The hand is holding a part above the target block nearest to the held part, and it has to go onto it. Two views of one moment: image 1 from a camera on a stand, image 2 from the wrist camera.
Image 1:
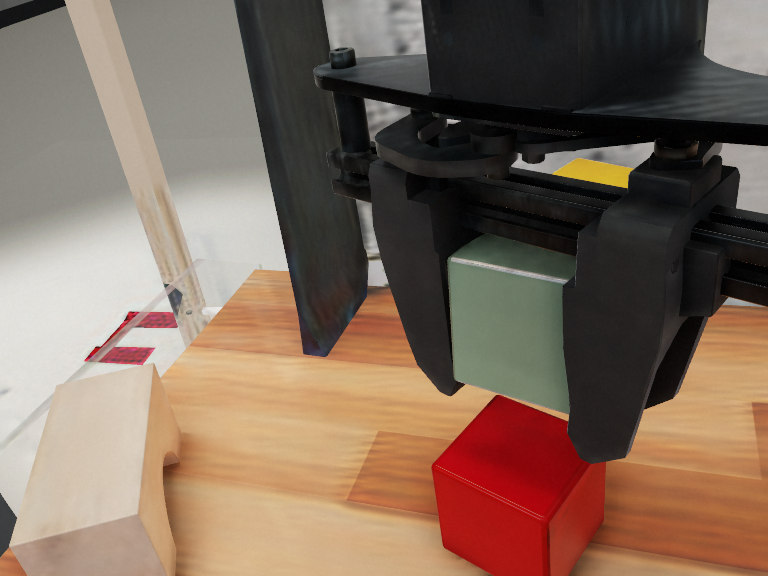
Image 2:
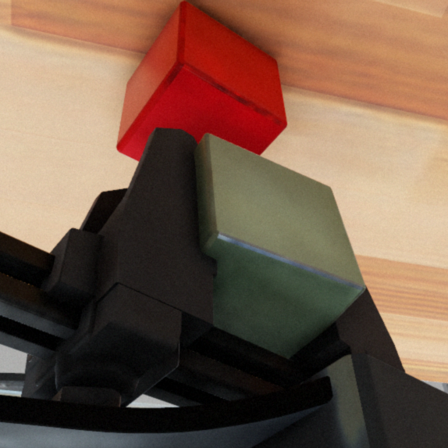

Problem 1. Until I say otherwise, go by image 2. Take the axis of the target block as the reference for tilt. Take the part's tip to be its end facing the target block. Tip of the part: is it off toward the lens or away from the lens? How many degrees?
Away from the lens, 5°
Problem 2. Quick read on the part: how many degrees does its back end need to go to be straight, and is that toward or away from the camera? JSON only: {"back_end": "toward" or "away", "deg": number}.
{"back_end": "away", "deg": 5}
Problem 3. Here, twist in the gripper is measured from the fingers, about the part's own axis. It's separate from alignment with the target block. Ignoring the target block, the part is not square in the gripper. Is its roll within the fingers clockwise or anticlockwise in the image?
Anticlockwise
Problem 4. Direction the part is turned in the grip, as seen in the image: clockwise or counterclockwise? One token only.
counterclockwise
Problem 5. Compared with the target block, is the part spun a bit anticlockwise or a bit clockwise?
anticlockwise
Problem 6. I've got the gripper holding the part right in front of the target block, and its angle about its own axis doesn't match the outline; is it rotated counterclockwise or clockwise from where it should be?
It's rotated 5° counterclockwise from where it should be.
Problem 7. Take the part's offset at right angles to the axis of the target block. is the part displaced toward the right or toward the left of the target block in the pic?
toward the right
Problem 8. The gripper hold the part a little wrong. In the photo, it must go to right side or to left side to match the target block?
Left side
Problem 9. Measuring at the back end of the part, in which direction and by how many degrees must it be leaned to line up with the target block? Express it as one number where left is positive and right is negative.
+3°
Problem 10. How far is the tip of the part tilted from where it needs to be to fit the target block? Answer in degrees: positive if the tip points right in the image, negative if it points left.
-3°
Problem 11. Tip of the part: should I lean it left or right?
Right.
